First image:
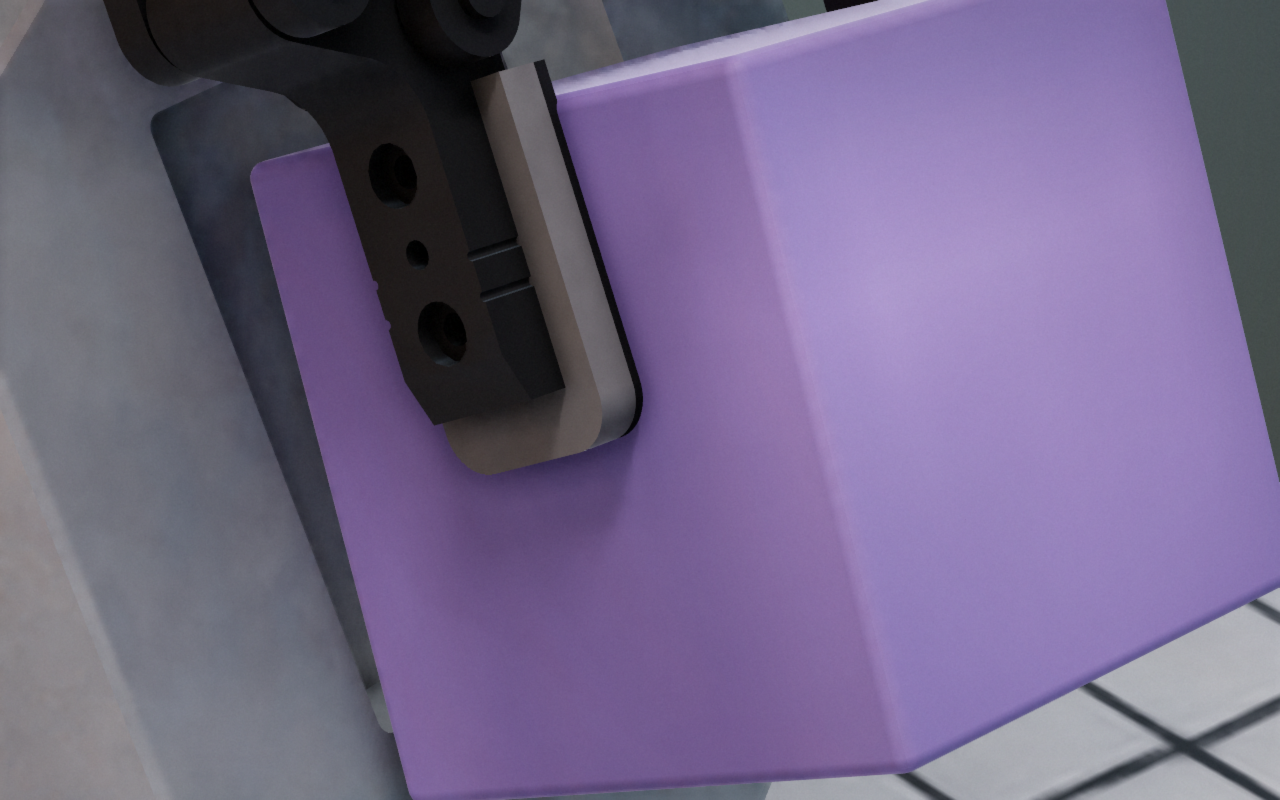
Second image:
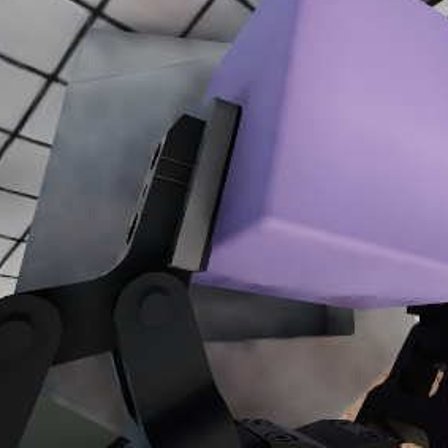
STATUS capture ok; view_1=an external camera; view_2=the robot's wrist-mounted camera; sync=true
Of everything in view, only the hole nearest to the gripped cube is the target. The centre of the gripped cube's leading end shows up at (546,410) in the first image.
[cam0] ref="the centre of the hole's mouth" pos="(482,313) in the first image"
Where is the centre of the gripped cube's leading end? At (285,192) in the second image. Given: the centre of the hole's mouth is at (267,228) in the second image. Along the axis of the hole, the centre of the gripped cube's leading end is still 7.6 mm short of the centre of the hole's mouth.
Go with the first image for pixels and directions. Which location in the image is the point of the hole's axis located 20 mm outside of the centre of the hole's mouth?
(608,288)
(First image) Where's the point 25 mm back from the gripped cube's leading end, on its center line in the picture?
(710,385)
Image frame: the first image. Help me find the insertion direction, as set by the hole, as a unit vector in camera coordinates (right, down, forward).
[-0.72, 0.12, 0.69]
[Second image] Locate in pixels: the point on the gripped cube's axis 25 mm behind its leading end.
(323,170)
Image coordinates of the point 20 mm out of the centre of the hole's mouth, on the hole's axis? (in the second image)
(294,215)
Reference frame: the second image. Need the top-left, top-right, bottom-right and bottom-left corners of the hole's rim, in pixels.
(173,113), (346,152), (354,335), (141,347)
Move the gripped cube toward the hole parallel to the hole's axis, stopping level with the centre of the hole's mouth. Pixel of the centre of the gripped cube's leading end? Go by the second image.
(276,197)
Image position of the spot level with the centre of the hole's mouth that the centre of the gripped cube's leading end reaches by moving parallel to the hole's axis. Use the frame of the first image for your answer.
(499,418)
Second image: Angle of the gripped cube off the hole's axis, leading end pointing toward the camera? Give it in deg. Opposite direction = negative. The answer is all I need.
0
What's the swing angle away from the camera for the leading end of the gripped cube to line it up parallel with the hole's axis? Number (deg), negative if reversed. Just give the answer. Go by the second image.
0
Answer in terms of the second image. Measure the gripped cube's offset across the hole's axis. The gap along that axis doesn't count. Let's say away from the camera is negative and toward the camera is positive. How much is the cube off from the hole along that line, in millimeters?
-8.7 mm
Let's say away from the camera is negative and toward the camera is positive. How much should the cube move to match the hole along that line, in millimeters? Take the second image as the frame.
+8.7 mm
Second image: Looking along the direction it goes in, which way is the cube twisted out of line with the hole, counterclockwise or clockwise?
It's twisted 8° clockwise out of line.
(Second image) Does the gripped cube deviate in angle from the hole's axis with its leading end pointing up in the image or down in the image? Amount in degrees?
1° down
